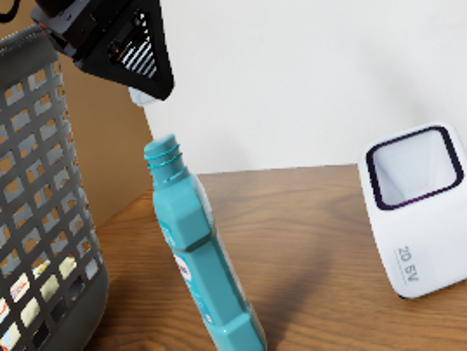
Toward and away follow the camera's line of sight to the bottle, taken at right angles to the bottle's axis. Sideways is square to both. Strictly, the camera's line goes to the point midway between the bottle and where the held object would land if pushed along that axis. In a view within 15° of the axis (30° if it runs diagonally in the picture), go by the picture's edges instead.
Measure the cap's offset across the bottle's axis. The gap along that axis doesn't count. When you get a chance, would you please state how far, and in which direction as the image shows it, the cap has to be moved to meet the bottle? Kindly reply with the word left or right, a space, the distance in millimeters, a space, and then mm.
left 6 mm
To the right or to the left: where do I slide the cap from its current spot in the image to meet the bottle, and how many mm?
To the left, 6 mm
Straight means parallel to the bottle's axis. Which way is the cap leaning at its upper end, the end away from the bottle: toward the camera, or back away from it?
Toward the camera
